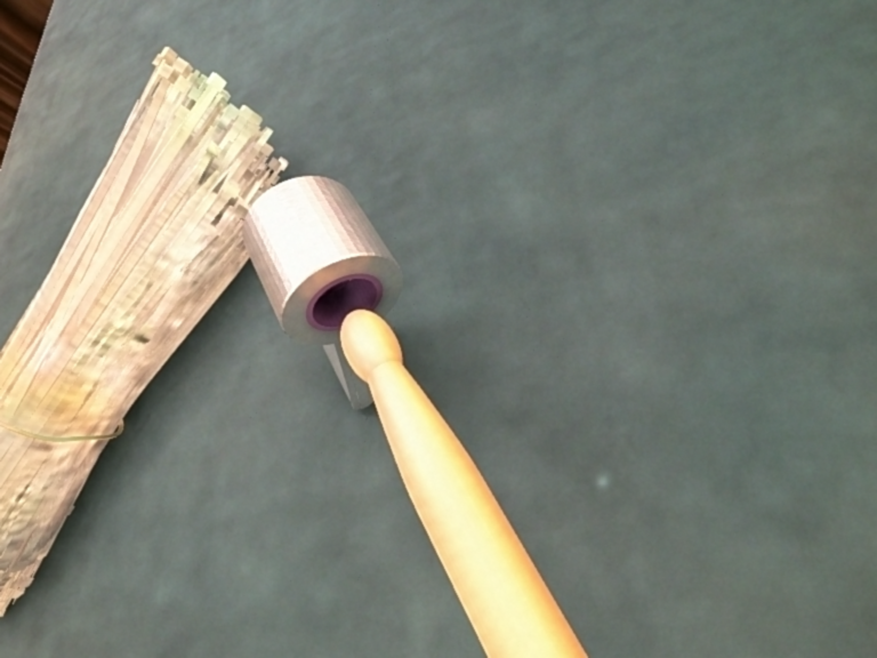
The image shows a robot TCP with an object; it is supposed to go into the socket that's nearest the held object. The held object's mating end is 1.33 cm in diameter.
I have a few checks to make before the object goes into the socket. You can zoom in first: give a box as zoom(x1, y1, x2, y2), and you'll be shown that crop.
zoom(240, 240, 450, 450)
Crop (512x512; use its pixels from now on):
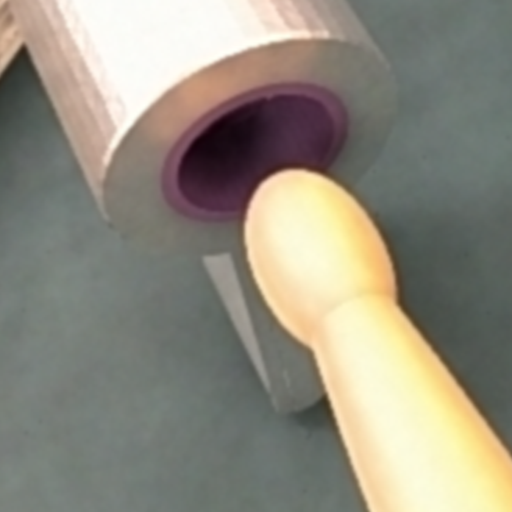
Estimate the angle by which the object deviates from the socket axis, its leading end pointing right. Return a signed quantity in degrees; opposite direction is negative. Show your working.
Leading end at (278, 183)
30 mm back along its center line: (399, 408)
If it were straight, that would be at (404, 411)
The difference has a component of 3.4 px left
At about 10.57 px/mm, that's 3.4 / 10.57 = 0.3 mm
Its back end leans asin(0.3 / 30) = 1° that way, so its leading end points right
Final answer: +1
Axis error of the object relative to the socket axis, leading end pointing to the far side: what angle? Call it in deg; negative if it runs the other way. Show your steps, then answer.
If it were straight, the object would be seen about 56° from end-on
It's seen about 54° from end-on
Its back end leans 56 - 54 = 2° to the near side, so its leading end points to the far side
Final answer: +2
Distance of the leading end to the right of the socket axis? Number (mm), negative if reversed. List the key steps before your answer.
Leading end at (278, 183), socket at (258, 155)
Gap along the axis ≈ 4.3 mm
Pushed straight in, it lands at (262, 154)
Its miss has a component of 4.0 px right
Scale that way ≈ 9.23 px/mm
Offset = 4.0 / 9.23 = 0.4 mm
Final answer: +0.4
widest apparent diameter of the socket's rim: 170 px
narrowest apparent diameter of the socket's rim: 99 px
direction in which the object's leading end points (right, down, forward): [-0.47, -0.73, 0.50]
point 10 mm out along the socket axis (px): (295, 223)
